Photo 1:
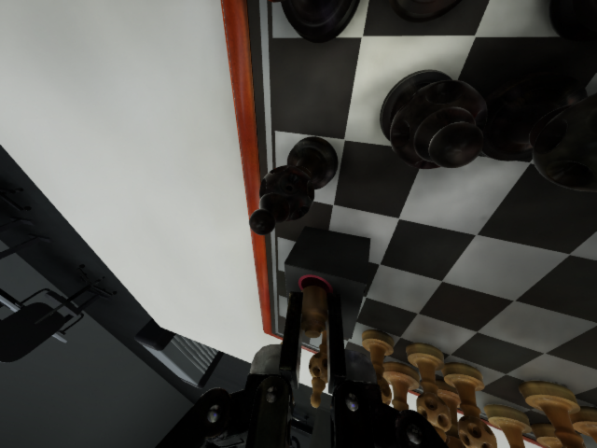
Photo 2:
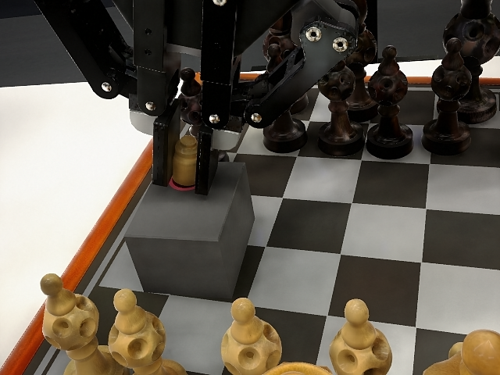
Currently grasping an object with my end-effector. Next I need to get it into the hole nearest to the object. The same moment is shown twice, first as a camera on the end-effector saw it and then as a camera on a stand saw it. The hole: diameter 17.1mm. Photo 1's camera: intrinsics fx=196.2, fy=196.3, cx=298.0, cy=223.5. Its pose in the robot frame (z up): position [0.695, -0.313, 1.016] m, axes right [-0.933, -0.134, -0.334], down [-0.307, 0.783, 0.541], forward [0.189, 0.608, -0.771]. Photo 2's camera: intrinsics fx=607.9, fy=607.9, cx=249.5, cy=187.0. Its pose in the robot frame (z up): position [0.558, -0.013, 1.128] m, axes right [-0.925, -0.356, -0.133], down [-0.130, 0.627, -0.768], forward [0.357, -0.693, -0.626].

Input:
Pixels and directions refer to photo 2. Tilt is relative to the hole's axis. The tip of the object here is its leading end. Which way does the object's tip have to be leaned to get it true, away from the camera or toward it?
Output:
Toward
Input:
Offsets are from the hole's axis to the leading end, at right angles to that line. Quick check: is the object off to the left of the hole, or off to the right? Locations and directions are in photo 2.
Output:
It's off to the left.
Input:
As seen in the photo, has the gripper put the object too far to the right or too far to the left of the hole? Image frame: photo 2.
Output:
It has put it too far to the left.
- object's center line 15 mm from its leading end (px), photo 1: [313, 317]
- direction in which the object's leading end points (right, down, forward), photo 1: [0.09, -0.57, 0.81]
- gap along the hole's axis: 0.20 cm
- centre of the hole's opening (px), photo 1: [315, 287]
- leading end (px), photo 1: [313, 292]
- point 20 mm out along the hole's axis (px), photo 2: [180, 144]
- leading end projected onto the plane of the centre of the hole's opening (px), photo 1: [314, 290]
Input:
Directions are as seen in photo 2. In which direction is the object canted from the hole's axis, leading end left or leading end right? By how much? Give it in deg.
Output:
13° left
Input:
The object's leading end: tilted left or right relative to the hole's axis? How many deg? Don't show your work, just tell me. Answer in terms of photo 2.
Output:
13° left
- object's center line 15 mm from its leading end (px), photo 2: [187, 153]
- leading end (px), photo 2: [186, 176]
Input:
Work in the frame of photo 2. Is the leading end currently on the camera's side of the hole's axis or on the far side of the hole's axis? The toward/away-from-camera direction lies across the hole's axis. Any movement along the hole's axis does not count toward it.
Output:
camera's side
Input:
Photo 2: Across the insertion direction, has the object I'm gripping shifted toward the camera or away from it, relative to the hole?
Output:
It has shifted toward the camera.
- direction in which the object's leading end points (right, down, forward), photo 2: [-0.11, 0.73, 0.67]
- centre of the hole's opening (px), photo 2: [188, 177]
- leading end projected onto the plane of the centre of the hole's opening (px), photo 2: [187, 180]
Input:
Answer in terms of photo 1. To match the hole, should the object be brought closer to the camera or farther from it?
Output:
Closer
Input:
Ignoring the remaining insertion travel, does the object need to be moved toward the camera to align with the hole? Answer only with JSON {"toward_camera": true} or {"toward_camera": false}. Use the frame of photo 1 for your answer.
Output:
{"toward_camera": true}
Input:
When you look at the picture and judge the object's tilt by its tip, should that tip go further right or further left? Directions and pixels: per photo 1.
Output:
The tip should go further right.
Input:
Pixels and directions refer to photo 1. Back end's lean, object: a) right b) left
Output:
a
